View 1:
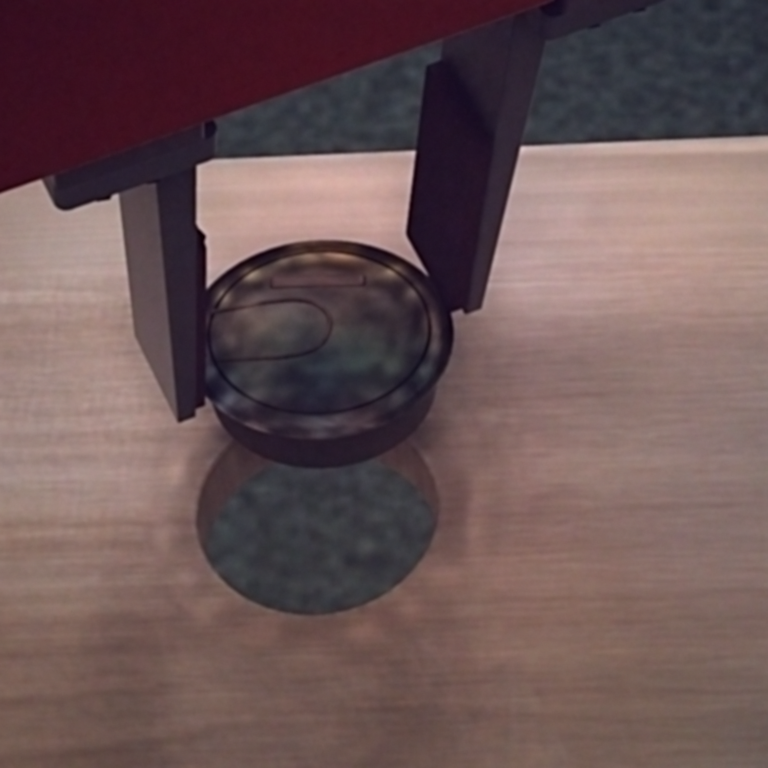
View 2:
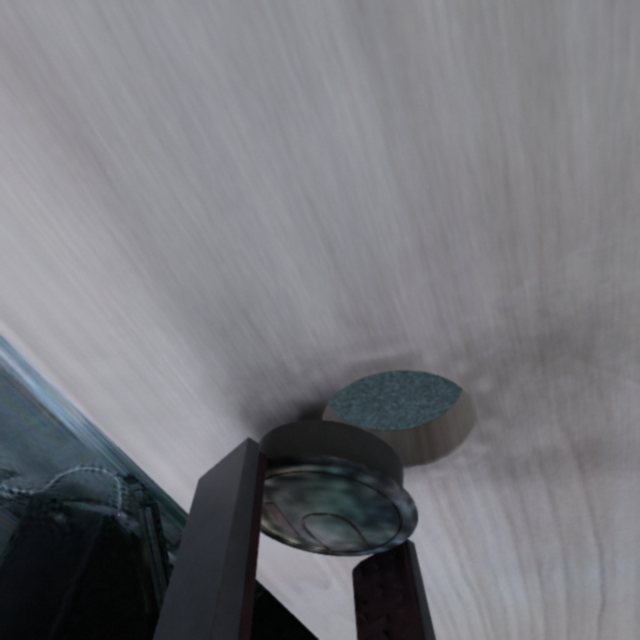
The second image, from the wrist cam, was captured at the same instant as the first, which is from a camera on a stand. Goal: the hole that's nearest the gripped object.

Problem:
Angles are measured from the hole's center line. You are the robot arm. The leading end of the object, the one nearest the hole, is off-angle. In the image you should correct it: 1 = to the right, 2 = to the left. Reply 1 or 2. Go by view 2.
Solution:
2
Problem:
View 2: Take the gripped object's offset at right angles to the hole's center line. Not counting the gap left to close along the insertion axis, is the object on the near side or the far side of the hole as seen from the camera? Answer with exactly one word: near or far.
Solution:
far
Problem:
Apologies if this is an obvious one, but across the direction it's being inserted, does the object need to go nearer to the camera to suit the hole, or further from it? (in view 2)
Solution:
nearer
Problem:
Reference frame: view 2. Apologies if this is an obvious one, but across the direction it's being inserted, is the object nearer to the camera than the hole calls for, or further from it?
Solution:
further
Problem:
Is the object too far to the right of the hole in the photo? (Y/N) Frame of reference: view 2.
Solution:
N
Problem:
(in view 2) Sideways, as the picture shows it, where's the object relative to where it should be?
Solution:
Too far left
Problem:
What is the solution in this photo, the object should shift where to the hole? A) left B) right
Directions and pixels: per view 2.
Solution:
B
